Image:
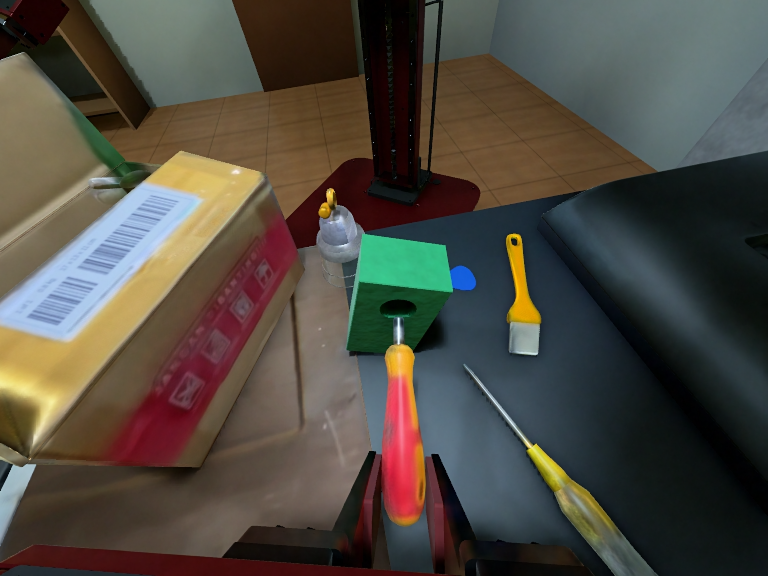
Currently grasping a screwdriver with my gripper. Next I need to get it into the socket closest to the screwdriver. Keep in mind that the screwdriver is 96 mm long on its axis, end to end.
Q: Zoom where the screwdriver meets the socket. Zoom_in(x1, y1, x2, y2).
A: zoom_in(310, 250, 470, 410)
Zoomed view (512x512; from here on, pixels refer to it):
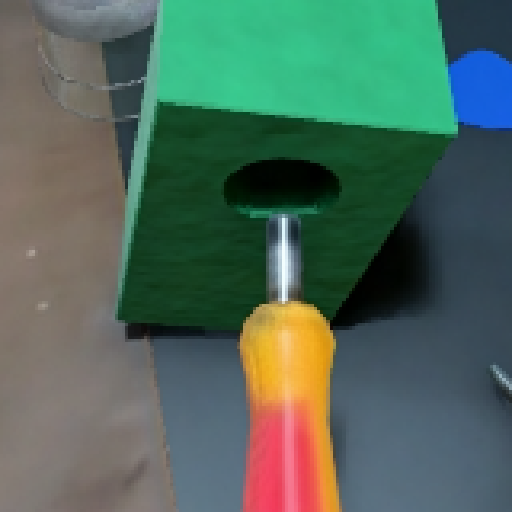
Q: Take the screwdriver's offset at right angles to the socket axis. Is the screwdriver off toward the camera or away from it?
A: toward
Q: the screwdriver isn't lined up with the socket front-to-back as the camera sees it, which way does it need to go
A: back, away from the camera
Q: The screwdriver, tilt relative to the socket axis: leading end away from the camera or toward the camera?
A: Toward
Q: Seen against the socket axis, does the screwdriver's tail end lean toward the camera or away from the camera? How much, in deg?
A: Away, 13°
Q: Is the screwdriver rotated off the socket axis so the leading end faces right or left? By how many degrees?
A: 0°
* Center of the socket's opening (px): [281, 191]
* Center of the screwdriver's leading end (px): [282, 218]
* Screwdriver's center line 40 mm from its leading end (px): [289, 452]
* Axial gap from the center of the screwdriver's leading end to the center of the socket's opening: 7 mm
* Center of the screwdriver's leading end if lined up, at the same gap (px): [282, 223]
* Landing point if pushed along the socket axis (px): [281, 185]
